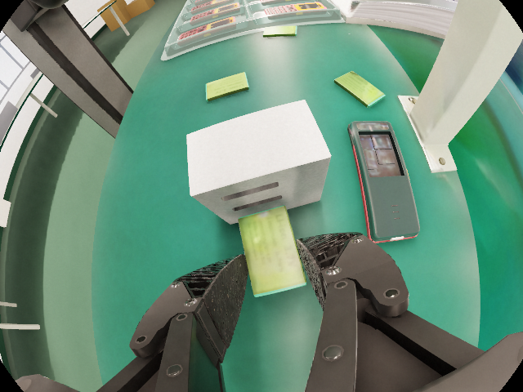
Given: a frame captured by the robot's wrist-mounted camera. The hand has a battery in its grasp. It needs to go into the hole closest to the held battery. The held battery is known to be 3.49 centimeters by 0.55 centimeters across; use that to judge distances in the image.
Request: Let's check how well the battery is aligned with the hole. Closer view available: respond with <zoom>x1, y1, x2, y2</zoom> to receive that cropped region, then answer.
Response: <zoom>170, 160, 330, 320</zoom>
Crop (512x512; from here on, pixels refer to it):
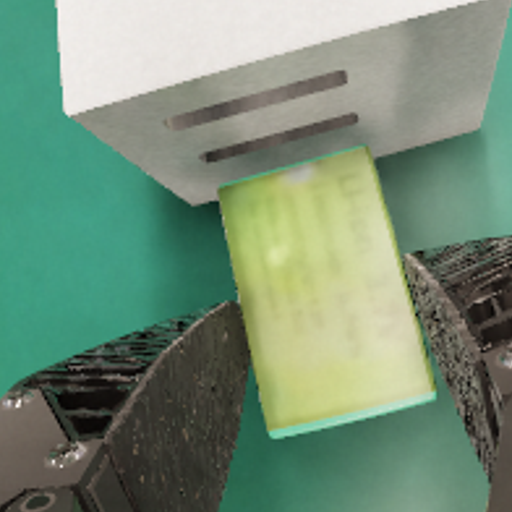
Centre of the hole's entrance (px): [278, 138]
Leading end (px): [292, 167]
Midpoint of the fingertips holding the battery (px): [326, 299]
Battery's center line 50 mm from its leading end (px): [347, 392]
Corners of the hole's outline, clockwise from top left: [196, 155], [356, 111], [359, 122], [205, 164]
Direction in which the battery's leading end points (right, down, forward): [-0.22, -0.88, 0.43]
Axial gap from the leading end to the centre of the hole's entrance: 7.3 mm
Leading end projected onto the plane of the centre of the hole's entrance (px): [285, 136]
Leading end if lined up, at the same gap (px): [285, 169]
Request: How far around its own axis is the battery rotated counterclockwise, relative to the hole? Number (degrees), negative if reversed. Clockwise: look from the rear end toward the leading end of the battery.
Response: 0
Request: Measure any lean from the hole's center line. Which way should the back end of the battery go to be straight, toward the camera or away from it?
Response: Away from the camera, by 4°.
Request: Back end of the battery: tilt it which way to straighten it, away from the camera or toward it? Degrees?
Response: Away from the camera, 4°
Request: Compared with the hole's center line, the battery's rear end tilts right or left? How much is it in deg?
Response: 0°
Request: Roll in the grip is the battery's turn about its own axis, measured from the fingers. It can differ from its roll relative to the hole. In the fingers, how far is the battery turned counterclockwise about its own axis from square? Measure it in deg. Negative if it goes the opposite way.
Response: 0
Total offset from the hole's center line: 1.7 mm
